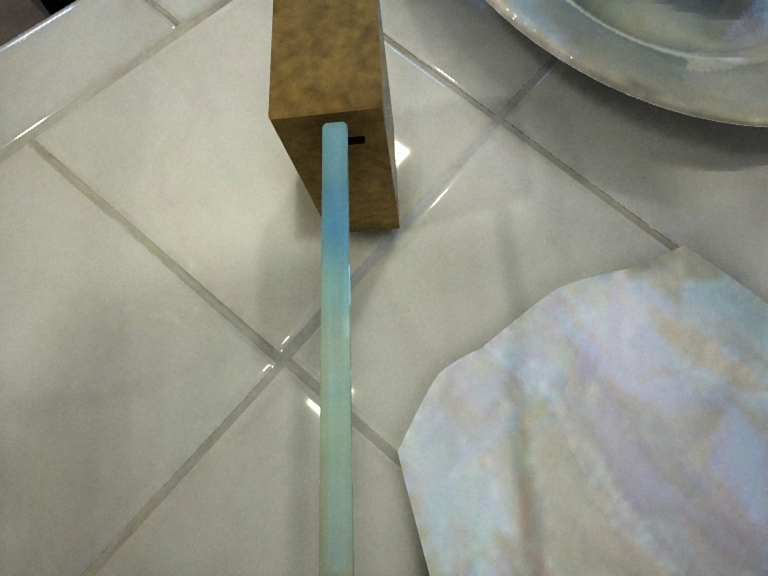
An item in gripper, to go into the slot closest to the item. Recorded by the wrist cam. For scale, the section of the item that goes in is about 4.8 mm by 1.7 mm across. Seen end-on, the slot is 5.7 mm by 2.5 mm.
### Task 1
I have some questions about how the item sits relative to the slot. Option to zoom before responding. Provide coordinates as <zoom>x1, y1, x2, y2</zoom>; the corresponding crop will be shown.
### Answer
<zoom>200, 20, 420, 240</zoom>
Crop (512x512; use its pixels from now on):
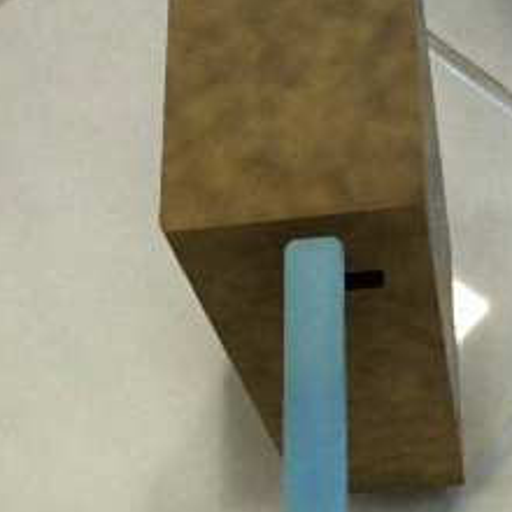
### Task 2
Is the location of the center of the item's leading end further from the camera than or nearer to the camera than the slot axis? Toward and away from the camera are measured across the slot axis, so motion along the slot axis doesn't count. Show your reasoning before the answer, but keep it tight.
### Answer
Leading end at (314, 243), slot at (353, 281)
Gap along the axis ≈ 1.9 mm
Pushed straight in, it lands at (313, 224)
Its miss has a component of 56.8 px nearer to the camera
Scale that way ≈ 7.64 px/mm
Offset = 56.8 / 7.64 = 7.4 mm
Final answer: nearer
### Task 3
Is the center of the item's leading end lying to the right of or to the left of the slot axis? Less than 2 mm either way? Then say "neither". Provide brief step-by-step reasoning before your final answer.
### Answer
Leading end at (314, 243), slot at (353, 281)
Gap along the axis ≈ 1.9 mm
Pushed straight in, it lands at (313, 224)
Its miss has a component of 38.2 px to the left
Scale that way ≈ 11.7 px/mm
Offset = 38.2 / 11.7 = 3.3 mm
Final answer: left
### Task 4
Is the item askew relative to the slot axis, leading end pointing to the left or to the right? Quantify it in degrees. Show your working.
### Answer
Leading end at (314, 243)
20 mm back along its center line: (314, 464)
If it were straight, that would be at (317, 465)
The difference has a component of 2.6 px to the left
At about 13.34 px/mm, that's 2.6 / 13.34 = 0.2 mm
Its tail end leans asin(0.2 / 20) = 1° that way, so its leading end points to the right
Final answer: right, 1°
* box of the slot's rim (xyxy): [321, 269, 384, 292]
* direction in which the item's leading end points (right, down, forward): [-0.04, -0.95, 0.31]
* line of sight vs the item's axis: 51°
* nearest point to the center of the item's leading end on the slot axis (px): (353, 299)
